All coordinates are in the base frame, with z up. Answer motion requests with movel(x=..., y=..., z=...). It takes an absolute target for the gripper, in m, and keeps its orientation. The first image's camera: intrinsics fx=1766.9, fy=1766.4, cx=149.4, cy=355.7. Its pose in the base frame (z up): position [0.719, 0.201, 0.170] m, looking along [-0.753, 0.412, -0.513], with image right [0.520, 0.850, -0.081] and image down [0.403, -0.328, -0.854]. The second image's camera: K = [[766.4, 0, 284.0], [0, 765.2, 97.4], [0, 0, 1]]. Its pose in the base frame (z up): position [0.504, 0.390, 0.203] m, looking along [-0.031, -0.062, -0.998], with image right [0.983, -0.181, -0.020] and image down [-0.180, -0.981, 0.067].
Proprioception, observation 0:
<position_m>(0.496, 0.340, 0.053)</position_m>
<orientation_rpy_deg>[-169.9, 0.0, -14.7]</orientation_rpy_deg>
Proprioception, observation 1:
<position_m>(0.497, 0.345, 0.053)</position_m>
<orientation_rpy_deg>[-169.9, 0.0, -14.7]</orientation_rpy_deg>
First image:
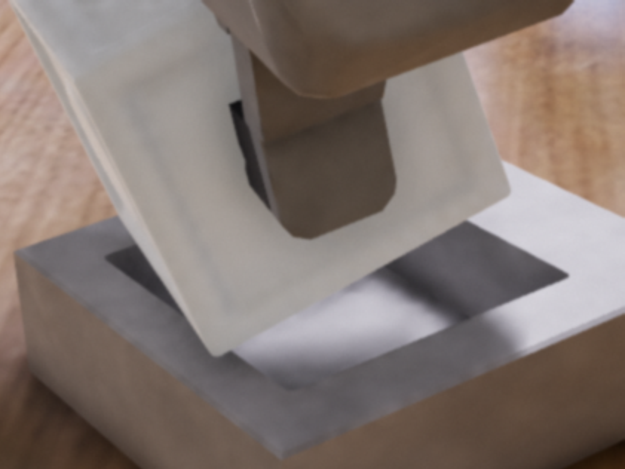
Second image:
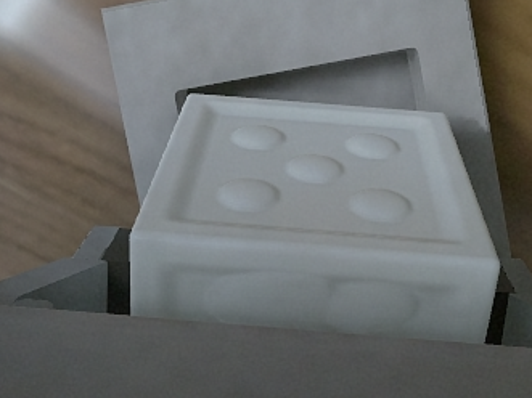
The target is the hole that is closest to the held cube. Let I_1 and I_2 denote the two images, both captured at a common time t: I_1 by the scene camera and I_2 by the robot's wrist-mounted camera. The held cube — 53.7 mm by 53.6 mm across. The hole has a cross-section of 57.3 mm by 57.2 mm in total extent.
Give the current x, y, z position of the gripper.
(0.497, 0.345, 0.053)
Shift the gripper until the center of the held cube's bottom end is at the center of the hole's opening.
movel(x=0.500, y=0.348, z=0.043)
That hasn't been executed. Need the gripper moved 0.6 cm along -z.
movel(x=0.497, y=0.345, z=0.047)
